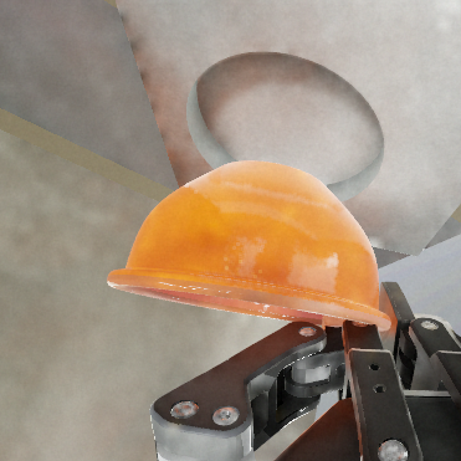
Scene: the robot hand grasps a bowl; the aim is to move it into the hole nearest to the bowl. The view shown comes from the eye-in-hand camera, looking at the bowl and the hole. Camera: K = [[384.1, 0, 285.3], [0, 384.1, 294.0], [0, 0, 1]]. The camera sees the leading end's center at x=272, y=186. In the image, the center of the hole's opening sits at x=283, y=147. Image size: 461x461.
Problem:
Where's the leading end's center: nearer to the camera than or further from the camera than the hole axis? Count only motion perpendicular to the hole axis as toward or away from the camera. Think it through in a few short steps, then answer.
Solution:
Leading end at x=272, y=186, hole at x=283, y=147
Gap along the axis ≈ 11.7 mm
Pushed straight in, it lands at x=278, y=164
Its miss has a component of 17.7 px further from the camera
Scale that way ≈ 1.63 px/mm
Offset = 17.7 / 1.63 = 10.9 mm
Answer: further
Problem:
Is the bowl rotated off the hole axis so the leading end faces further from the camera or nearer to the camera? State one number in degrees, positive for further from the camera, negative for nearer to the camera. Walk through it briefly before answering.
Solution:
If it were straight, the bowl would be seen about 54° from end-on
It's seen about 69° from end-on
Its rear end leans 69 - 54 = 15° further from the camera, so its leading end points nearer to the camera
Answer: -15
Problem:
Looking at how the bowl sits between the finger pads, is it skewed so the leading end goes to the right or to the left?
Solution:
right
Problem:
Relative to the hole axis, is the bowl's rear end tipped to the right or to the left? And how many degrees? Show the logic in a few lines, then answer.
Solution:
Leading end at x=272, y=186
50 mm back along its center line: x=253, y=303
If it were straight, that would be at x=241, y=294
The difference has a component of 14.7 px to the right
At about 2.57 px/mm, that's 14.7 / 2.57 = 5.7 mm
Its rear end leans asin(5.7 / 50) = 7° that way, so its leading end points to the left
Answer: 7° right
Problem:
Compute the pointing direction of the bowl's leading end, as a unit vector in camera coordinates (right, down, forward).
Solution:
[0.15, -0.98, 0.10]
